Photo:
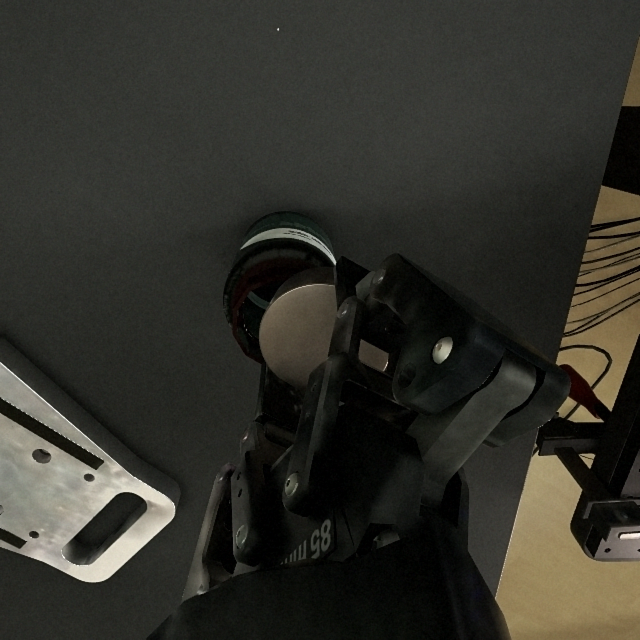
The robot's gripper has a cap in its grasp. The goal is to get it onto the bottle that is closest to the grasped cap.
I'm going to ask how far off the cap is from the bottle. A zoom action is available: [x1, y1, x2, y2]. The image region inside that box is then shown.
[130, 120, 500, 490]
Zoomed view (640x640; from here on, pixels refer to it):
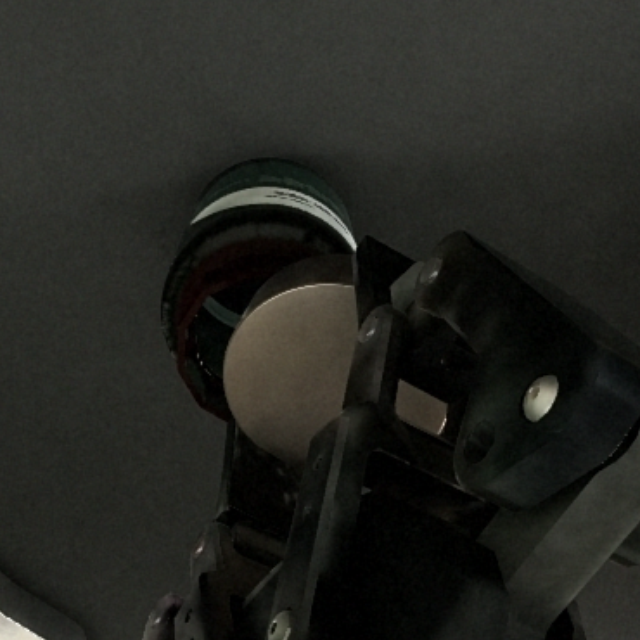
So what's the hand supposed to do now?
Tilt the cap's rear end 11° right and 3° toward the camera, pivoting on its leading end. Move the cap 0.0209 m left and 0.0048 m away from the camera. Then guide it straight on.
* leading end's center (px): (344, 352)
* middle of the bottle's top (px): (265, 354)
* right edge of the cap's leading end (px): (452, 356)
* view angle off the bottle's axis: 25°
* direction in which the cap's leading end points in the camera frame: [0.14, -0.46, 0.88]
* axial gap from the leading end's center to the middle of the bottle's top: 0.0123 m
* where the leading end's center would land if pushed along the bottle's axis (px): (341, 334)
